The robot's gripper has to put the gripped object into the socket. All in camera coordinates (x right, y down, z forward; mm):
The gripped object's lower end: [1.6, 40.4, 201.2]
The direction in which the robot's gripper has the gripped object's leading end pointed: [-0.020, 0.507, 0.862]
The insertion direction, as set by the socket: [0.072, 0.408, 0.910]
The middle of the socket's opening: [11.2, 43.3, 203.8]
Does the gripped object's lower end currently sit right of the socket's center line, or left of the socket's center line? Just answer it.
left
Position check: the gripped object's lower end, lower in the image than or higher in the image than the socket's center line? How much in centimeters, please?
higher, 0.2 cm
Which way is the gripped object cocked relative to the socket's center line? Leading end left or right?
left
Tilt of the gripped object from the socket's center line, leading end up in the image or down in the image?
down
